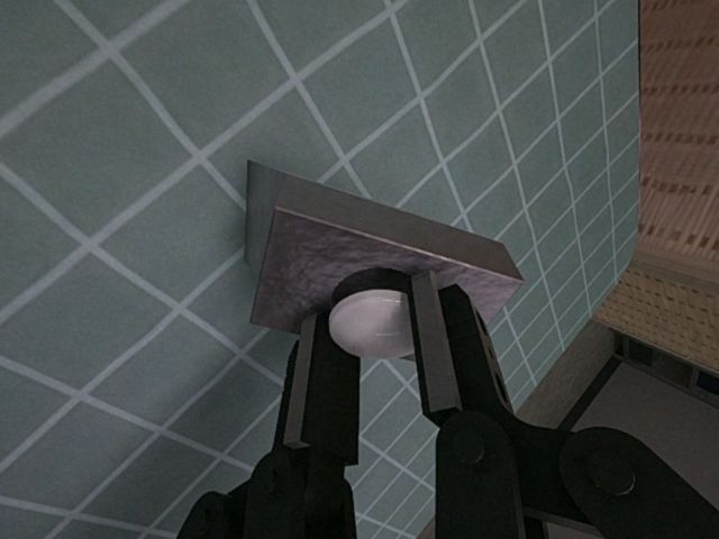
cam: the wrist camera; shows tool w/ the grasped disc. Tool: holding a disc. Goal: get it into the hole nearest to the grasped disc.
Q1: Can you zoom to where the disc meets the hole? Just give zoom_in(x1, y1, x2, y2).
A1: zoom_in(290, 180, 470, 360)
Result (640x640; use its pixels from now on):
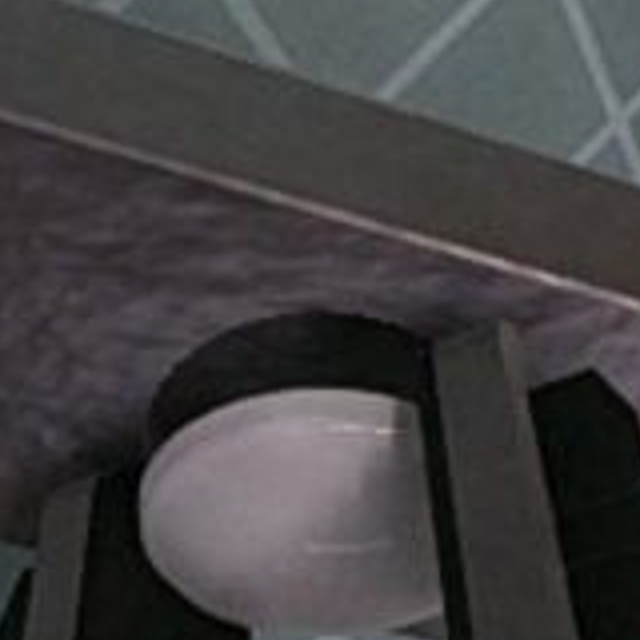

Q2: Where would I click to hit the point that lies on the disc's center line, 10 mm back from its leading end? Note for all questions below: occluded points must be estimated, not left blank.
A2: [322, 561]

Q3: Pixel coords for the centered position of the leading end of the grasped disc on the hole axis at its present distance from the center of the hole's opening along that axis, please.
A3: [316, 483]

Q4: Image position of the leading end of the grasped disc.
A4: [321, 461]

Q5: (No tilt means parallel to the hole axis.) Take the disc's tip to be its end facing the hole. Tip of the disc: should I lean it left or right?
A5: Left.

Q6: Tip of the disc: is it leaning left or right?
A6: Right.

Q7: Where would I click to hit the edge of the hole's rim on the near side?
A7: [308, 311]

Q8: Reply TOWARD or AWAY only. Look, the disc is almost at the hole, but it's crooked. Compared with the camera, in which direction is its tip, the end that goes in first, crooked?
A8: TOWARD

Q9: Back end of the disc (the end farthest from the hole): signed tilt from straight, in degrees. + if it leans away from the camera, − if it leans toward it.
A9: 6°

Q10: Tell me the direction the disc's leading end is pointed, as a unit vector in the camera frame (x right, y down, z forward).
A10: [0.03, -0.70, 0.71]

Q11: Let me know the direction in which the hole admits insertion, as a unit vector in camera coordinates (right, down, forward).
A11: [0.01, -0.62, 0.79]

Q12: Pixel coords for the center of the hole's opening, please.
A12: [315, 446]

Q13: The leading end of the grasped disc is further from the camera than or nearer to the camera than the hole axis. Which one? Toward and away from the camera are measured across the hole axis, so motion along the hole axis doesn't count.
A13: nearer

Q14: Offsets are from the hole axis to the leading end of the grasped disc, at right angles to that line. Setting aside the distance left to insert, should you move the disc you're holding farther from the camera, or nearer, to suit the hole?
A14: Farther

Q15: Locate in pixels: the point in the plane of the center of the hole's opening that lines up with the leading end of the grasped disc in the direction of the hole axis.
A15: [319, 424]

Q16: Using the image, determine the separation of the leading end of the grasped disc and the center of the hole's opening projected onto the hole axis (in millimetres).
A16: 5 mm
